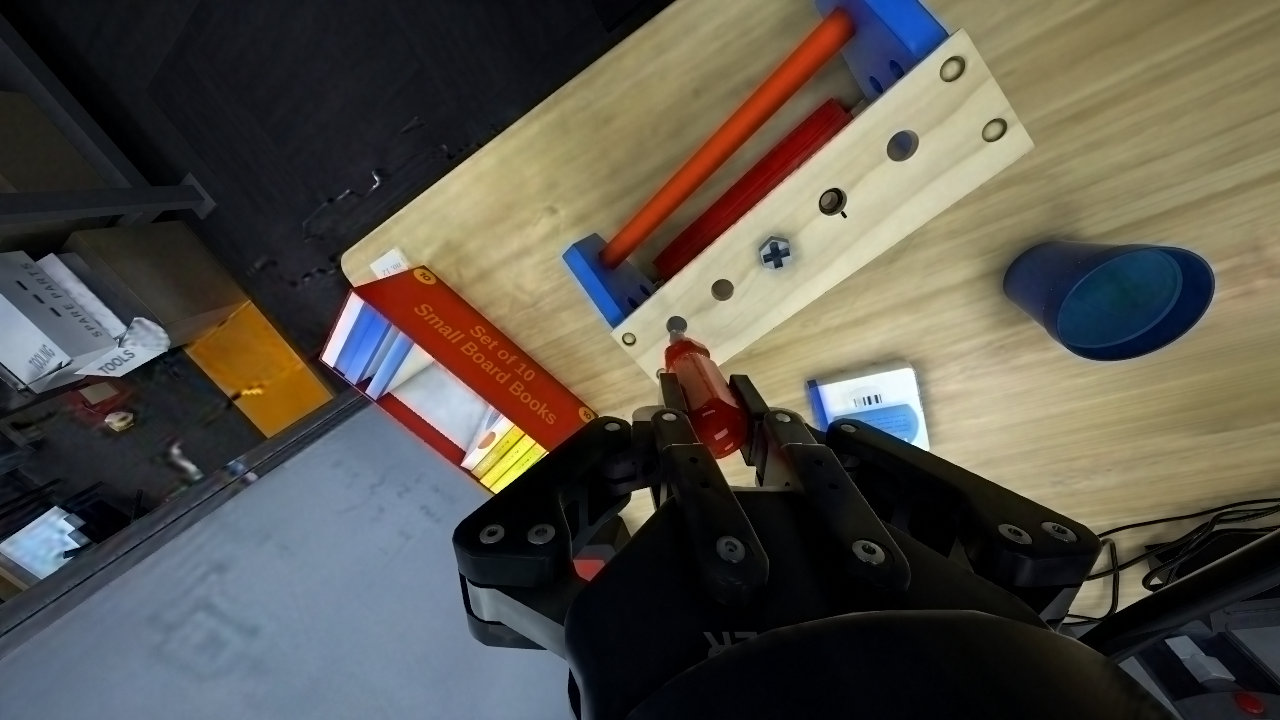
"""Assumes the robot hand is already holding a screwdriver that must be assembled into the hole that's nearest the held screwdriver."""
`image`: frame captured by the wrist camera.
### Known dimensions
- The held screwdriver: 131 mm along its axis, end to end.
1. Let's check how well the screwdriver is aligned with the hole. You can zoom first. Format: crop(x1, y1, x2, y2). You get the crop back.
crop(620, 270, 720, 370)
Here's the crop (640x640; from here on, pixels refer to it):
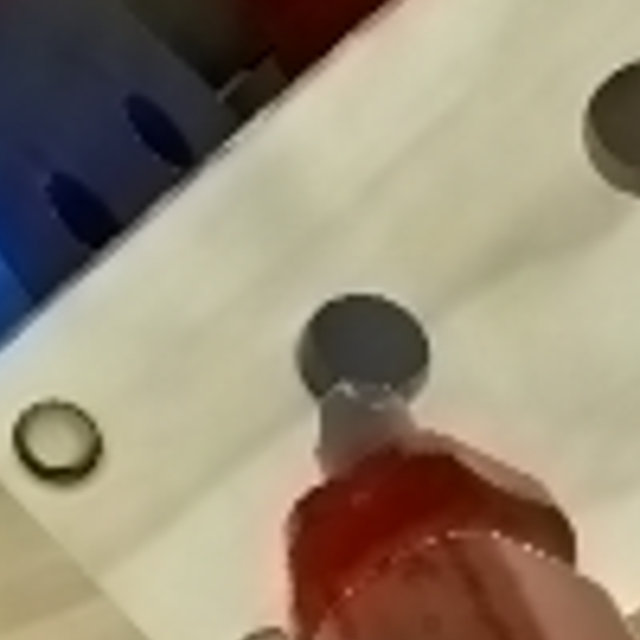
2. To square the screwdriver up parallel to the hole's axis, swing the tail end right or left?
left
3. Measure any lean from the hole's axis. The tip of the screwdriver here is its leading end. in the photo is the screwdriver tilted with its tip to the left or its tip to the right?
left
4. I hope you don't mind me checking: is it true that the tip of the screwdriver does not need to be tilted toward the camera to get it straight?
No
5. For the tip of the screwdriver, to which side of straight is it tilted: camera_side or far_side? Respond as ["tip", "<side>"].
["tip", "far_side"]
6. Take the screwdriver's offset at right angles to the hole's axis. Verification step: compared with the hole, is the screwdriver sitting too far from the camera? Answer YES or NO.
NO
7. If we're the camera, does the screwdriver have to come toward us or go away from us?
away from us
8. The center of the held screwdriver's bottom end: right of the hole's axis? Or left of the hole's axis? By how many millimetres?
0.1 mm right
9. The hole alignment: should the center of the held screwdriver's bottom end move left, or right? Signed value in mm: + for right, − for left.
-0.1
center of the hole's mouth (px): [363, 357]
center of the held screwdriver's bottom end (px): [348, 399]
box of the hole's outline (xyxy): [297, 295, 429, 419]
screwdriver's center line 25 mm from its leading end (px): [379, 472]
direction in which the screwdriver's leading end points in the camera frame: [-0.03, -0.34, 0.94]
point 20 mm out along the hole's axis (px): [337, 427]
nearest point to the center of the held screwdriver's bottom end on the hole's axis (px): [340, 420]
